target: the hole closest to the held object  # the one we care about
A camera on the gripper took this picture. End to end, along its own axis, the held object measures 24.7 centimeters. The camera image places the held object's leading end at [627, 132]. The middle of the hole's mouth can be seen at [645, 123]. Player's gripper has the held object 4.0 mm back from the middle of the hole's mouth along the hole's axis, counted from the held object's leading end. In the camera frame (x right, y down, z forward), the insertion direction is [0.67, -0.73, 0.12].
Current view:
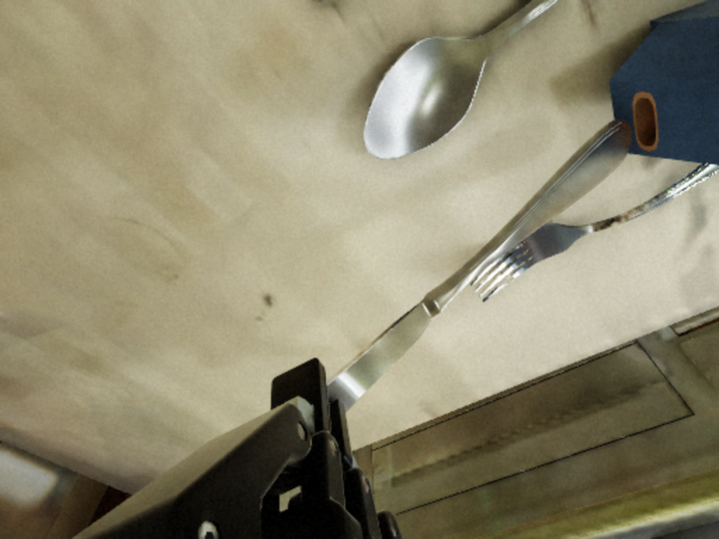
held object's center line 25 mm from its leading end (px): [588, 167]
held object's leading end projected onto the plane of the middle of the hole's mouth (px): [633, 126]
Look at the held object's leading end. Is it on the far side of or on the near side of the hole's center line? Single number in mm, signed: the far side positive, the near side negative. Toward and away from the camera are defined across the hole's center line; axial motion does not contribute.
4.8
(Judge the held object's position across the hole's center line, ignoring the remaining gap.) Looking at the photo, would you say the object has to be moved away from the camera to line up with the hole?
No
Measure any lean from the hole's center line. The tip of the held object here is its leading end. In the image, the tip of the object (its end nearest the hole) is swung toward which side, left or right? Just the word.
right
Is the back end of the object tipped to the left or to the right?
left
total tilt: 7°
